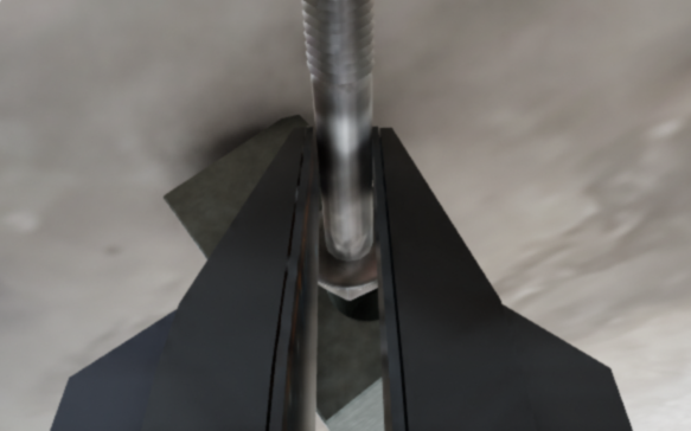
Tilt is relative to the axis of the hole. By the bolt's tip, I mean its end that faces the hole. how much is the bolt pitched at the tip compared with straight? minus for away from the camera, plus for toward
+3°

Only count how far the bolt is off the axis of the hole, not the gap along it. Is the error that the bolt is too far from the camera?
No

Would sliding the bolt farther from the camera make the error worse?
No

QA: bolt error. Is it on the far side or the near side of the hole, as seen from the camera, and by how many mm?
Near side, 8.4 mm

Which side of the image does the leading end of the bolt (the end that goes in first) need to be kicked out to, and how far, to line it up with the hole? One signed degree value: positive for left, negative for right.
-11°
